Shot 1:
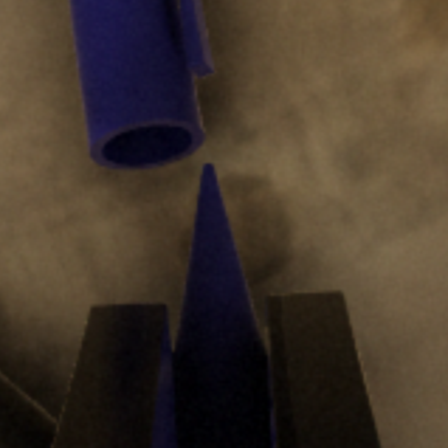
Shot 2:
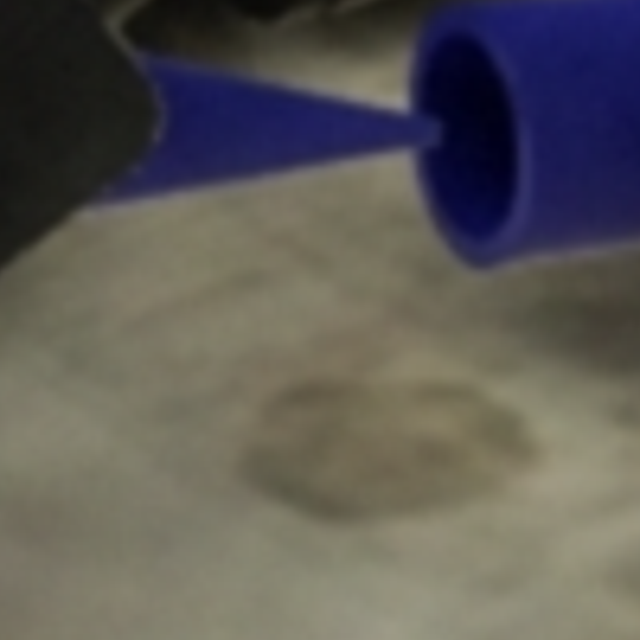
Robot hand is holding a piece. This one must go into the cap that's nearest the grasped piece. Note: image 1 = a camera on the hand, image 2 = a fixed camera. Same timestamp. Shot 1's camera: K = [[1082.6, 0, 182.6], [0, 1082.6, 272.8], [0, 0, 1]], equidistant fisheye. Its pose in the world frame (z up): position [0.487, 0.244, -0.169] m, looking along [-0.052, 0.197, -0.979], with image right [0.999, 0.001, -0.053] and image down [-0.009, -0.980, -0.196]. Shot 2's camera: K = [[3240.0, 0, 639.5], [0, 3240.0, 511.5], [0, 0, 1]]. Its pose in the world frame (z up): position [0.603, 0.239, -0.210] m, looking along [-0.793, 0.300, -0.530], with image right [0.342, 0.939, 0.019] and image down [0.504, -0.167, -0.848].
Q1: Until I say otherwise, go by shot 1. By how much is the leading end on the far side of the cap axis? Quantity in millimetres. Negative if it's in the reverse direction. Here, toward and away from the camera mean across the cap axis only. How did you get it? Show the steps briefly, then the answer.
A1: Shot 1: leading end at [208, 164], cap at [147, 145]
Shot 2: leading end at [439, 132], cap at [468, 137]
Let g be the gap along the axis, d the offset away from shot 1's camera, and s the offset to the right in shot 1
s ≈ 5.6 mm
In shot 1 it looks 2.8 mm out along the axis: 0.91 g + 0.41 d - 0.01 s = 2.8
In shot 2 it looks -0.4 mm across the axis (down is positive): 0.9 d + 0.44 s = -0.4
Solving: g = 4.6 mm, d = -3.2 mm
Answer: -3.2
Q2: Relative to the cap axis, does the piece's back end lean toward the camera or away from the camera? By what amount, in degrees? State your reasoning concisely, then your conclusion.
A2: If it were straight, the piece would be seen about 67° from end-on
It's seen about 63° from end-on
Its back end leans 67 - 63 = 4° toward the camera, so its leading end points away from the camera
Answer: 4 deg toward
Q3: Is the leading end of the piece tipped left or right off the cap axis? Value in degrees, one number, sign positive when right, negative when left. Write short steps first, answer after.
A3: Leading end at [208, 164]
20 mm back along its center line: [219, 362]
If it were straight, that would be at [245, 364]
The difference has a component of 25.8 px left
At about 11.04 px/mm, that's 25.8 / 11.04 = 2.3 mm
Its back end leans asin(2.3 / 20) = 7° that way, so its leading end points right
Answer: +7
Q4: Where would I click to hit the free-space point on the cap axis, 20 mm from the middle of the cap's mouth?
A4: [179, 335]
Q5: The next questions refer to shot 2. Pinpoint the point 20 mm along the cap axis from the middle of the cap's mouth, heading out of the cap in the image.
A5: [39, 191]
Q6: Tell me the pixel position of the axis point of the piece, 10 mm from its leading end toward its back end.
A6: [210, 129]
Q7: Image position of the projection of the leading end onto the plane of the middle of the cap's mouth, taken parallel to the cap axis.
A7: [534, 120]
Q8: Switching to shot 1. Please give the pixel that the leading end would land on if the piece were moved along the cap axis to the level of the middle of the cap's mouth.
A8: [200, 123]
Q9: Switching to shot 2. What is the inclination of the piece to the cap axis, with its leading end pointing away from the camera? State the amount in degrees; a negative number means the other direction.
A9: -4
